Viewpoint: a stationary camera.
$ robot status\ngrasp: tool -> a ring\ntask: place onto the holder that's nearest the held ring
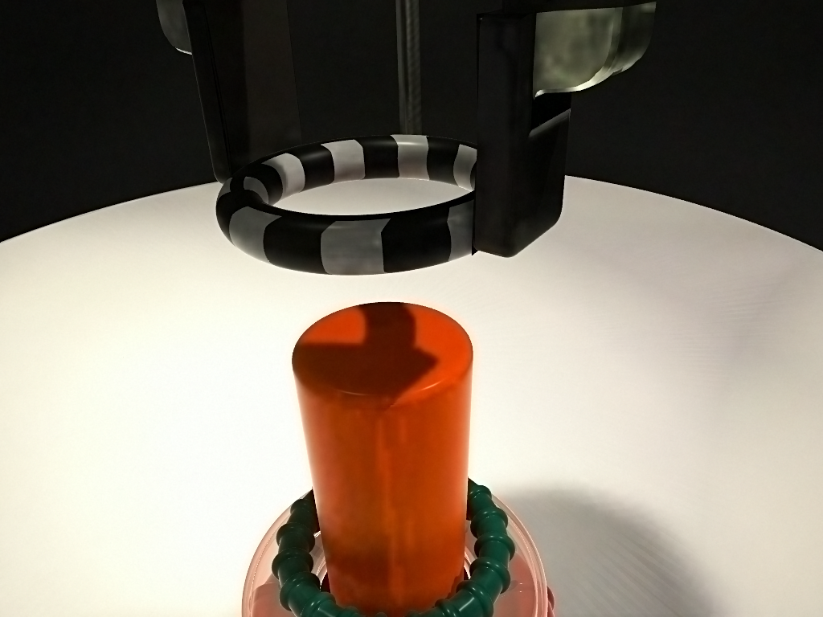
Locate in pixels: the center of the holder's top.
(381,340)
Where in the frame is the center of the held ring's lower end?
(373,217)
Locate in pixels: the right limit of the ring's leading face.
(512,208)
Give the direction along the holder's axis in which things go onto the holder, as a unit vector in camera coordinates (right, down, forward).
[0.03, 0.87, 0.50]
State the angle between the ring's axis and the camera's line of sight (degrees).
68°
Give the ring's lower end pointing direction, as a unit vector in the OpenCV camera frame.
[0.04, 0.87, 0.49]
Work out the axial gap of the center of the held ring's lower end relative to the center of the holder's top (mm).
28 mm
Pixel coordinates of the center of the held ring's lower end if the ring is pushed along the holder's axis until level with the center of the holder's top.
(380,334)
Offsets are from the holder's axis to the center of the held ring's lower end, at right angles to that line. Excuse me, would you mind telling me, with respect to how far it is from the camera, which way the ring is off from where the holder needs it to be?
Too far from the camera
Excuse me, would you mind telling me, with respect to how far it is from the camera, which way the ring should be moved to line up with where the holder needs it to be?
Nearer the camera
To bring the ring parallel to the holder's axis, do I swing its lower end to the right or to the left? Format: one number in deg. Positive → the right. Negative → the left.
-1
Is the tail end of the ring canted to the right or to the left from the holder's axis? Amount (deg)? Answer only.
Left, 1°
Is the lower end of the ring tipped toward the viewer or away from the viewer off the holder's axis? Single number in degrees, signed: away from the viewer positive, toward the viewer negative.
0
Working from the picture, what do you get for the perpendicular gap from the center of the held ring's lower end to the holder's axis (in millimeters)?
2 mm
